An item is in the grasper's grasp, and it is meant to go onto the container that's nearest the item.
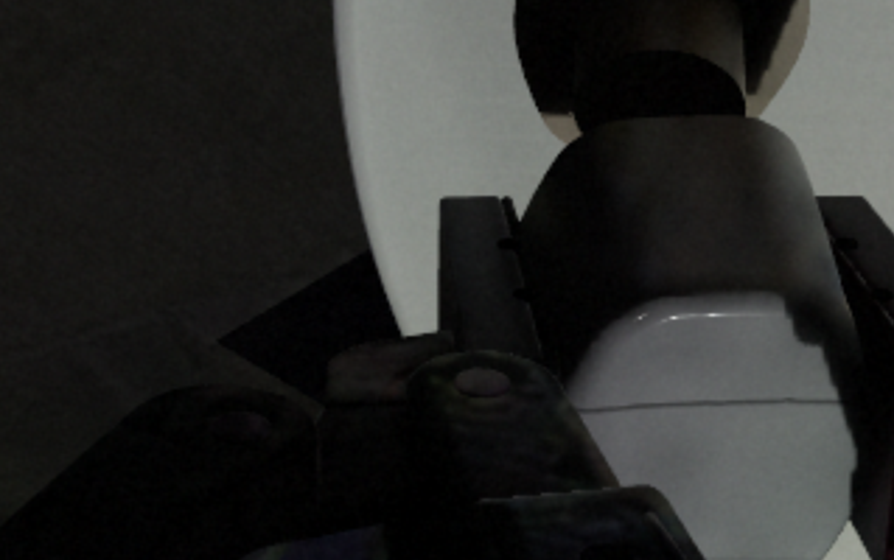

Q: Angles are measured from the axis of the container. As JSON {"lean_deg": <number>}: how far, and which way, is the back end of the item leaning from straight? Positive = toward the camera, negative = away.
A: {"lean_deg": 9}

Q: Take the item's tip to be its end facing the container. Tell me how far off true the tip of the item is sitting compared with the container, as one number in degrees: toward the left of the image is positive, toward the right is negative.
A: 10°

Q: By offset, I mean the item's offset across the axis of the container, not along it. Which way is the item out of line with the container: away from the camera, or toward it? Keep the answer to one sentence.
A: It is out of line away from the camera.

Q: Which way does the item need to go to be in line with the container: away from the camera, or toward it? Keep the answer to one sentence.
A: It needs to go toward the camera.

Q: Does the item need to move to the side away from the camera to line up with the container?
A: No
